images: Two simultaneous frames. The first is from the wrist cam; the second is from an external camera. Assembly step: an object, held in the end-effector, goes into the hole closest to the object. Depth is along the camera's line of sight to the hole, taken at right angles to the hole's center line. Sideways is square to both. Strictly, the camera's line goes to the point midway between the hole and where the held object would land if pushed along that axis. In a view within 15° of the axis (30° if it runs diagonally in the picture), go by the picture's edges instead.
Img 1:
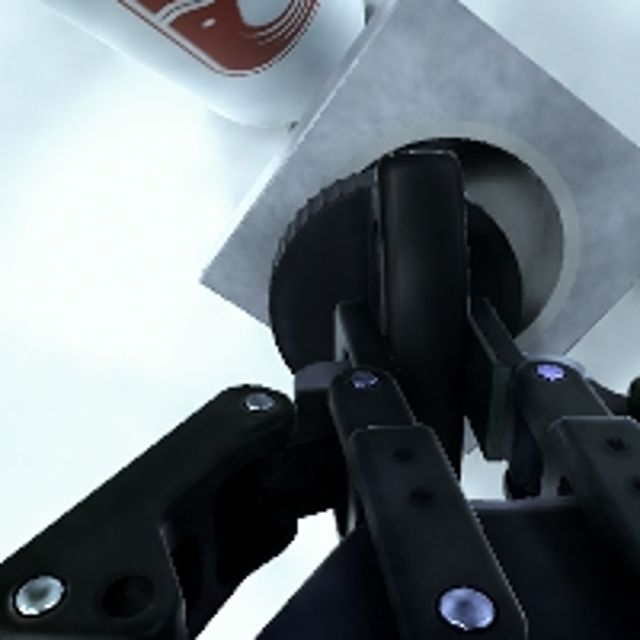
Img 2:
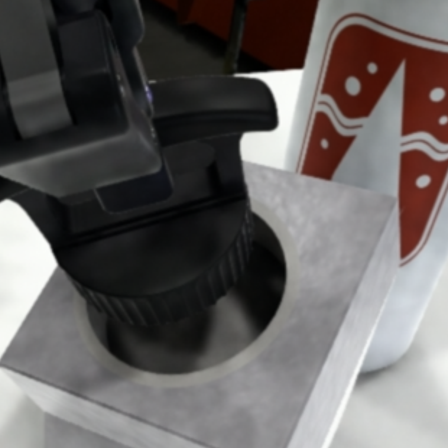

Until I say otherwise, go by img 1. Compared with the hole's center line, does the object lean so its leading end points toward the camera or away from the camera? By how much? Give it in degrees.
Away, 1 degree

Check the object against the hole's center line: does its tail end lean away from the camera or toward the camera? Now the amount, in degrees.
Toward, 1 degree

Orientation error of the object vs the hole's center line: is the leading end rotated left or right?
Left

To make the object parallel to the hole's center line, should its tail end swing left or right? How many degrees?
Left, 4 degrees

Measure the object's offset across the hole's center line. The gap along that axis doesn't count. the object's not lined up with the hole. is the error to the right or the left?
to the left

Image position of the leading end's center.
[386, 280]

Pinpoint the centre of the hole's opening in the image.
[441, 258]

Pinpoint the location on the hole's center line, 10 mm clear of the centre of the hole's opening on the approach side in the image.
[446, 270]

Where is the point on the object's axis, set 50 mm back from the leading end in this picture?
[414, 353]

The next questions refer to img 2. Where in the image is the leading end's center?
[159, 240]

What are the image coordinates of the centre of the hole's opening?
[183, 280]

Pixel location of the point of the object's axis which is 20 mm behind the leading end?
[146, 209]

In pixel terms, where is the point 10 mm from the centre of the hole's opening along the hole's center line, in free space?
[176, 265]

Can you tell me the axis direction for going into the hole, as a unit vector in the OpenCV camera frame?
[0.21, 0.47, 0.86]

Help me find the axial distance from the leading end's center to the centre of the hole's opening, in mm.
4 mm

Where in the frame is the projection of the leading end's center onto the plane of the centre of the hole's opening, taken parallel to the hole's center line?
[162, 247]

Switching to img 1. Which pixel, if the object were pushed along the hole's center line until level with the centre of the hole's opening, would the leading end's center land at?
[385, 275]
